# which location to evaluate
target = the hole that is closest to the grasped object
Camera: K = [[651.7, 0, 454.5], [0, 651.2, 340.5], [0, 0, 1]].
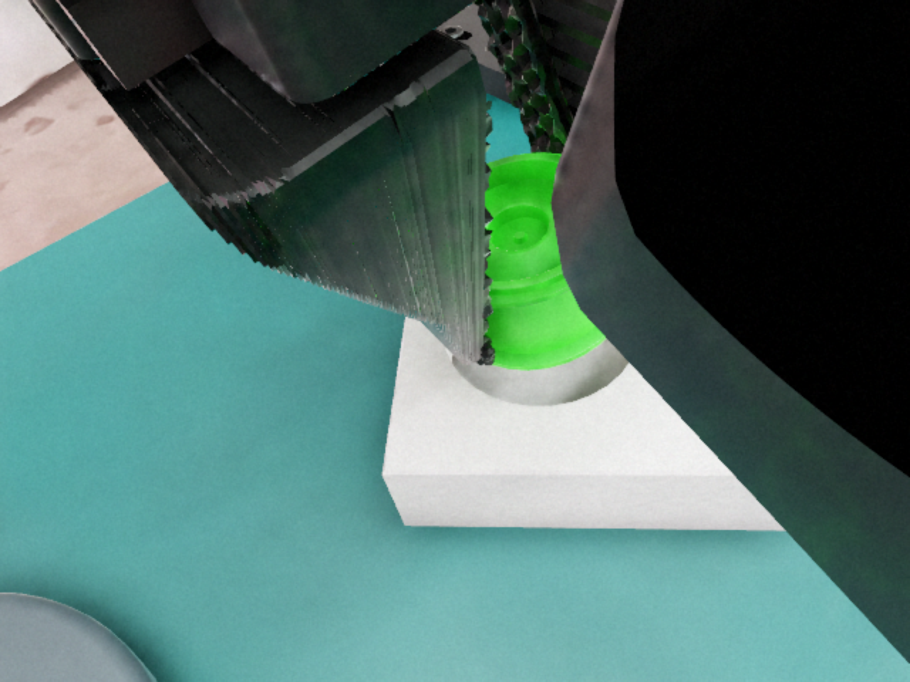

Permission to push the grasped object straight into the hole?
Not yet. Swing the grasped object's top 8 degrees right and 3 degrees away from the camera, pivoting on its lower end. Then push it straight in.
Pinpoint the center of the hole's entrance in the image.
(539,325)
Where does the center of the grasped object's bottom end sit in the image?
(536,298)
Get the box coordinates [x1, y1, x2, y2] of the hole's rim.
[444, 257, 639, 406]
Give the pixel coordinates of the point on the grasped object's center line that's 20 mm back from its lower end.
(516,223)
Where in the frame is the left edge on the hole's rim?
(443,328)
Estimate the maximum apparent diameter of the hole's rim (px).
195 px
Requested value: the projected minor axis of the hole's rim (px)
148 px
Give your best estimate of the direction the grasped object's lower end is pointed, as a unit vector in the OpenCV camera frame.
[0.27, 0.57, 0.78]
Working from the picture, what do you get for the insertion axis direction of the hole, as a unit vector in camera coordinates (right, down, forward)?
[0.12, 0.62, 0.77]
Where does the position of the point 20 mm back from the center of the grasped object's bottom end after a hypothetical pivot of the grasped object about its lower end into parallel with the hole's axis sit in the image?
(533,217)
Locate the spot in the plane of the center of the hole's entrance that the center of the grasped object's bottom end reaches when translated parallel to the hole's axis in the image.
(538,324)
